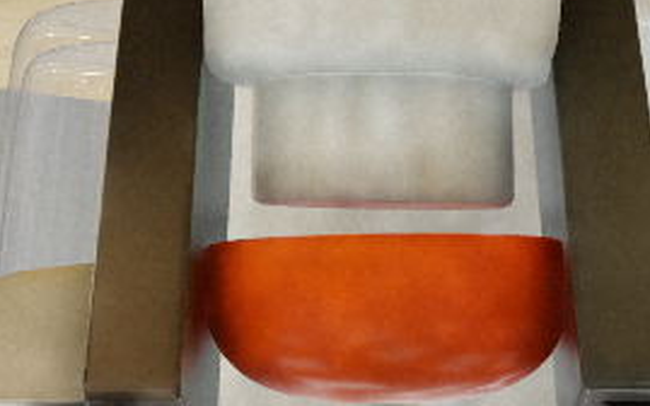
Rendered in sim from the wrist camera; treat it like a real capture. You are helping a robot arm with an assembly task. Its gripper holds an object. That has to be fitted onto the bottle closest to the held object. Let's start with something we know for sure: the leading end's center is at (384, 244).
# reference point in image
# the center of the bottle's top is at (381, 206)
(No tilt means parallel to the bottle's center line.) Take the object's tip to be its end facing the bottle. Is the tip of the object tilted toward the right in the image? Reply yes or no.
no
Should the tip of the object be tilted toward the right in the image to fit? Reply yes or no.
yes
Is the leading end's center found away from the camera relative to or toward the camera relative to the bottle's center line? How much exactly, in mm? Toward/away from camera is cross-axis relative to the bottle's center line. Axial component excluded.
Can't tell exactly from this view: probably between 22 mm toward and 5 mm away. A closer look or another angle would help.
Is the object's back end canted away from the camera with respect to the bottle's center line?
No
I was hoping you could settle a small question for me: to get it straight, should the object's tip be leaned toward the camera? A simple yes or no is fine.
Yes
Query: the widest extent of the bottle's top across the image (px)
264 px
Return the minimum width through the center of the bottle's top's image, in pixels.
8 px
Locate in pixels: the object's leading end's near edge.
(384, 232)
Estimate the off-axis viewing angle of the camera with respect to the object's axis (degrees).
87 deg
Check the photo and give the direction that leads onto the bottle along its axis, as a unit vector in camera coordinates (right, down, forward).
[0.02, -0.97, 0.23]
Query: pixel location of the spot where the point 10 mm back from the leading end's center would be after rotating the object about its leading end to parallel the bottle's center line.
(383, 372)
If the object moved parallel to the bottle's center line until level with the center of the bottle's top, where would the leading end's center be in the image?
(384, 205)
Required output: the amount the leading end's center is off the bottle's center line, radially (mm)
2 mm
